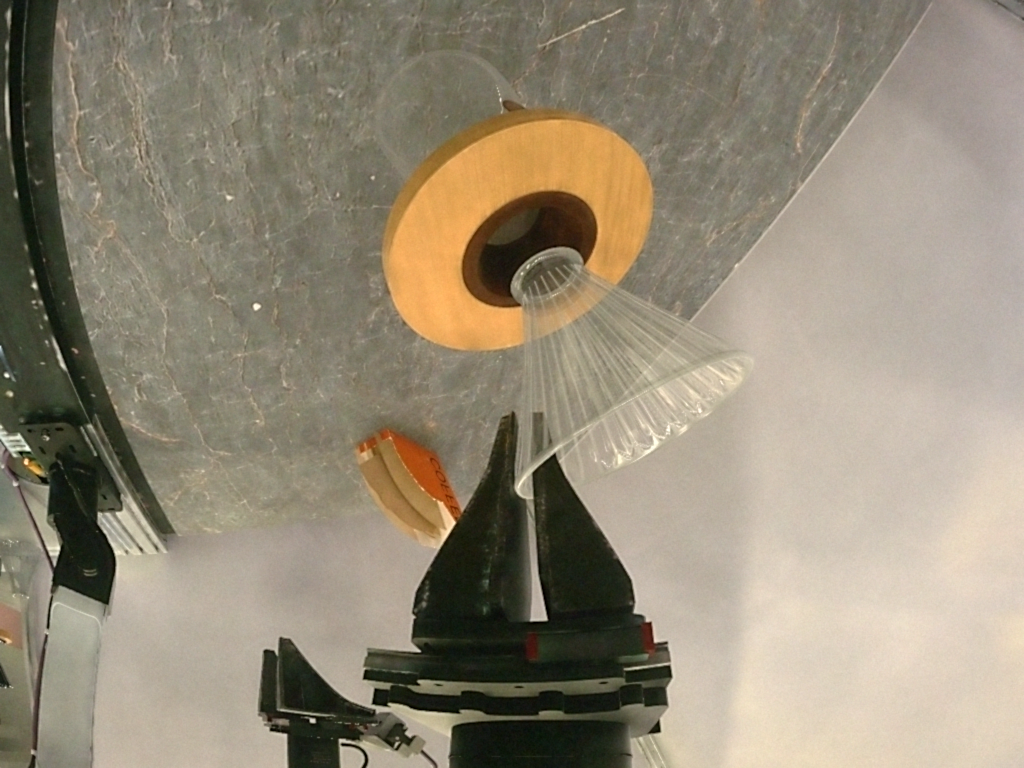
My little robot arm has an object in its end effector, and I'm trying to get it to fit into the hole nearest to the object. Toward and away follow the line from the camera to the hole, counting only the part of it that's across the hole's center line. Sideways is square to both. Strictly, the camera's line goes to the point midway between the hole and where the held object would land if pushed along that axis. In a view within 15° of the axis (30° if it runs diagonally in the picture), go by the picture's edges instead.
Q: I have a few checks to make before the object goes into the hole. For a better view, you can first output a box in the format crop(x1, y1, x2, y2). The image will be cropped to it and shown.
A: crop(420, 150, 780, 510)
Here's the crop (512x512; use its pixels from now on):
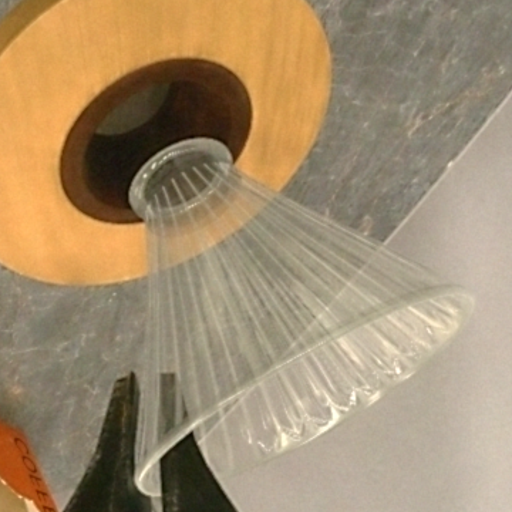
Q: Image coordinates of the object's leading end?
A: (179,178)
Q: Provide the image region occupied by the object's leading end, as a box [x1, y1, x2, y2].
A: [128, 136, 229, 215]
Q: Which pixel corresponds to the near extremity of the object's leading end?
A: (160,149)
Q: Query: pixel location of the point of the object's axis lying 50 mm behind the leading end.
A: (260,312)
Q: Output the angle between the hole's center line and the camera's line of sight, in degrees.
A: 47°
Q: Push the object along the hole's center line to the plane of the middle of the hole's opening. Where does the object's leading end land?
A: (173,169)
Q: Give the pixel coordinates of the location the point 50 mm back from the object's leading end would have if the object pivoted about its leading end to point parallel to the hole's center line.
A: (261,304)
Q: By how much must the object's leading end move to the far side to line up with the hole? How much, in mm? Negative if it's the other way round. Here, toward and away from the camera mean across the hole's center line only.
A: -10.9
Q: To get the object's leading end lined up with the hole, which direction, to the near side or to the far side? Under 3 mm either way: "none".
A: near side
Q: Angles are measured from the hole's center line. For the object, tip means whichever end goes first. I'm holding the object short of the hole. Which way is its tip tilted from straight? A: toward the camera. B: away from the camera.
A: A
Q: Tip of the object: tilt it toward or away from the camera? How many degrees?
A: Away, 5°
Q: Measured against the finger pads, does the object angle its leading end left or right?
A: left
